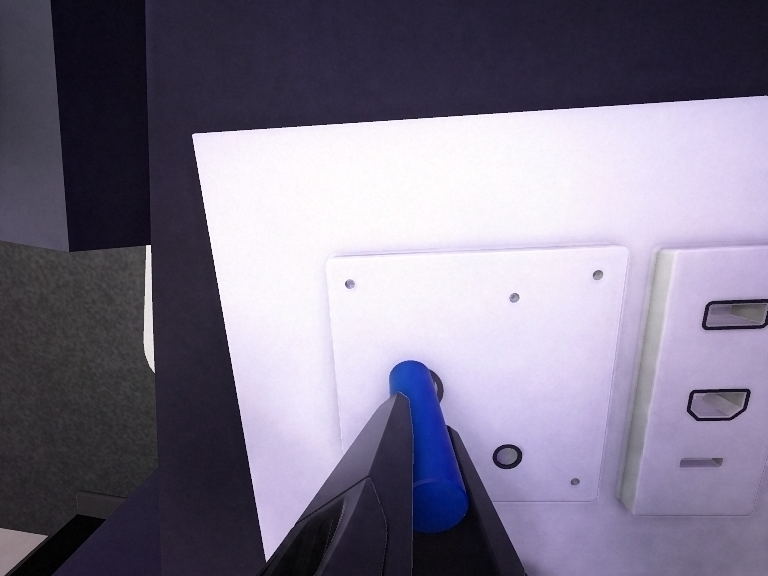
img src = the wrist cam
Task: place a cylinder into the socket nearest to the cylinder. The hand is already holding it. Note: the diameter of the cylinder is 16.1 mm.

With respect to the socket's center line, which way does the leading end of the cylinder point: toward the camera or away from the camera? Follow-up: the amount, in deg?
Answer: 5° toward
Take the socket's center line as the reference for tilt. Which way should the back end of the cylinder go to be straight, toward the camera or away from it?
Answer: Toward the camera, by 5°.
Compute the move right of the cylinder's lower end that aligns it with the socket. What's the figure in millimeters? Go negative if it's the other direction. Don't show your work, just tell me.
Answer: 2.0
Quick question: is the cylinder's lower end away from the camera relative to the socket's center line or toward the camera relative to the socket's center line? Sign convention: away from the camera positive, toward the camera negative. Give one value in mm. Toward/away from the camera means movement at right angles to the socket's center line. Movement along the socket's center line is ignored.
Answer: -9.0
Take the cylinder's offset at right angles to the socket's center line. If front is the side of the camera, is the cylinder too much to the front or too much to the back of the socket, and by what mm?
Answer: Too much to the front, 9.0 mm.
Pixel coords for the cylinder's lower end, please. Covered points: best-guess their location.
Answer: (409, 378)
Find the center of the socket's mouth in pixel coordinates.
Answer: (416, 391)
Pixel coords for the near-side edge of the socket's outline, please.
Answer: (414, 371)
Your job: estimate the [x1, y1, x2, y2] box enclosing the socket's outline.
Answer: [395, 371, 437, 409]
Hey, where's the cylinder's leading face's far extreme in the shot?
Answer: (411, 395)
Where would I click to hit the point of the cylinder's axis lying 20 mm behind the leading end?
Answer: (416, 415)
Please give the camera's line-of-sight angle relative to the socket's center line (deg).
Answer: 32
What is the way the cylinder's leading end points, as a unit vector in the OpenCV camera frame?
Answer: [-0.02, -0.29, 0.96]
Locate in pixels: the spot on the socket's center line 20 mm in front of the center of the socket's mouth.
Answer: (420, 424)
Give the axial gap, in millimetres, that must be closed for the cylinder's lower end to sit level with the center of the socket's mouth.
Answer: 5.2 mm
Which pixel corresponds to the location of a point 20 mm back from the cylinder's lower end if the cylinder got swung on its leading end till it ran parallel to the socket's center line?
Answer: (412, 411)
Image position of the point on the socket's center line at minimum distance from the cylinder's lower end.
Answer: (417, 398)
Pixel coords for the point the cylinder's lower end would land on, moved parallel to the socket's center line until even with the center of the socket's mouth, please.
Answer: (409, 371)
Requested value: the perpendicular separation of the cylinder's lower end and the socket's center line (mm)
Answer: 9.2
